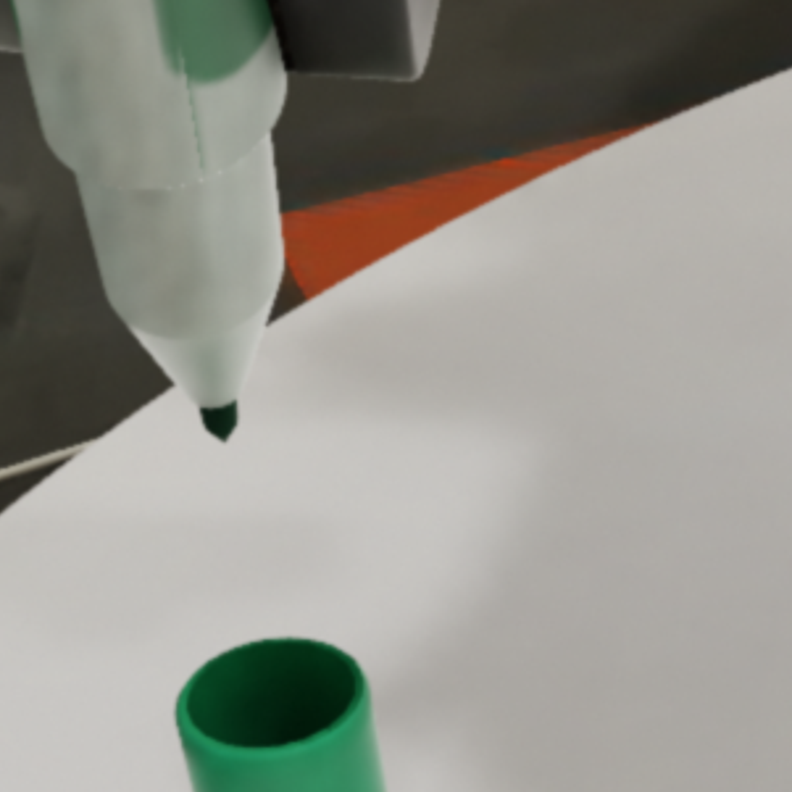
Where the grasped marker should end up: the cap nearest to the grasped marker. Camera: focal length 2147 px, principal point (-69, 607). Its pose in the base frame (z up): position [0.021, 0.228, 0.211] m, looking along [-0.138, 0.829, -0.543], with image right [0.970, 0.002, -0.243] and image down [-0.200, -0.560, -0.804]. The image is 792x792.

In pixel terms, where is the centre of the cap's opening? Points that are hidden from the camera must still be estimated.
(270, 693)

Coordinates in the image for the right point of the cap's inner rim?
(355, 677)

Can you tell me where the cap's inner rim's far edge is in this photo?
(260, 644)

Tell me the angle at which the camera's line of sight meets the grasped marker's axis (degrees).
36

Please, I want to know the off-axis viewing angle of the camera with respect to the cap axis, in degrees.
53

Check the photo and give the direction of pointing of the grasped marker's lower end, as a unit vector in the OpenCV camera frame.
[0.22, 0.51, 0.83]

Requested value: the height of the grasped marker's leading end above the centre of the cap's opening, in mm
16.0

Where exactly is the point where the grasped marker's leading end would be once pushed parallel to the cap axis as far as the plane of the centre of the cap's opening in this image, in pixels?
(273, 688)

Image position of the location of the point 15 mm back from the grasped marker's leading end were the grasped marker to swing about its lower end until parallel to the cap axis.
(171, 175)

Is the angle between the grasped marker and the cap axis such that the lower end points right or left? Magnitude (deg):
1° left

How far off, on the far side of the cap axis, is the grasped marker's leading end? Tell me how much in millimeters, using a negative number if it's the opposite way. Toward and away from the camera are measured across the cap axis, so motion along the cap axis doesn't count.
+0.4

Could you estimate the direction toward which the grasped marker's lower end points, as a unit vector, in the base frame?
[-0.01, 0.40, -0.92]

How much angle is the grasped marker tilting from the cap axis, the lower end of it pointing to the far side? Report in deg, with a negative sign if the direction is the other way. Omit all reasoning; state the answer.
+24

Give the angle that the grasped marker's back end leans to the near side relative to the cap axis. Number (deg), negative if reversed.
+24

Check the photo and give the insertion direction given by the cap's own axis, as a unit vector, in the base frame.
[0.00, 0.00, -1.00]

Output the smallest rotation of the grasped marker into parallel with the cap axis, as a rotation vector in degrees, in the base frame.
[-24, 0, 0]

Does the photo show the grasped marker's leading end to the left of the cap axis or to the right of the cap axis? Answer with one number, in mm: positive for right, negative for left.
+0.2

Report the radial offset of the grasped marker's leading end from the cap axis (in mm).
0.5
